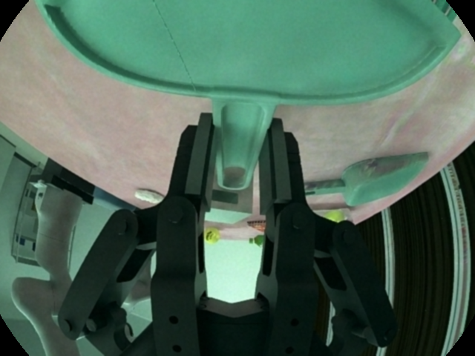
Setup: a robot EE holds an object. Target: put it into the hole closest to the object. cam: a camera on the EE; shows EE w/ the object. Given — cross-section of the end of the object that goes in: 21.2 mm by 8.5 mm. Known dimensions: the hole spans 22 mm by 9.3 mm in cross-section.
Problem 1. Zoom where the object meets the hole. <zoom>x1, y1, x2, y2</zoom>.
<zoom>150, 90, 300, 240</zoom>
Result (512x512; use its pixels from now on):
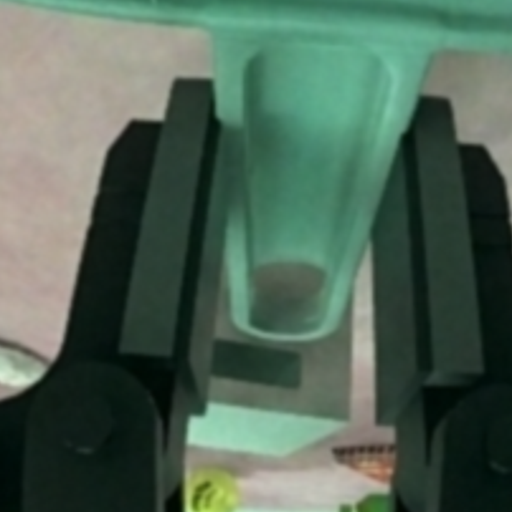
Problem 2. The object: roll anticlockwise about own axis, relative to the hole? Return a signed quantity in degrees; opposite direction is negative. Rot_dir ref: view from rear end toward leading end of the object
1
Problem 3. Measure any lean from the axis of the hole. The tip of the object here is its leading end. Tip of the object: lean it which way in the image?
Left
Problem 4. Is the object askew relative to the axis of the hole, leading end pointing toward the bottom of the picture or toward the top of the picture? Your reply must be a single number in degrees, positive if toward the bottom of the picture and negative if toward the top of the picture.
2
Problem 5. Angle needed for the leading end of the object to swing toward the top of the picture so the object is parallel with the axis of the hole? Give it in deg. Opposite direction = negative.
2
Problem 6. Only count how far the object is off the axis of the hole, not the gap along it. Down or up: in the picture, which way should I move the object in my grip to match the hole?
down
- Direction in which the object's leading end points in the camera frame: [-0.07, 0.42, 0.91]
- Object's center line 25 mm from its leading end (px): [291, 267]
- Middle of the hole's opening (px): [256, 364]
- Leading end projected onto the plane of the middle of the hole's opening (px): [257, 351]
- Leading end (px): [284, 322]
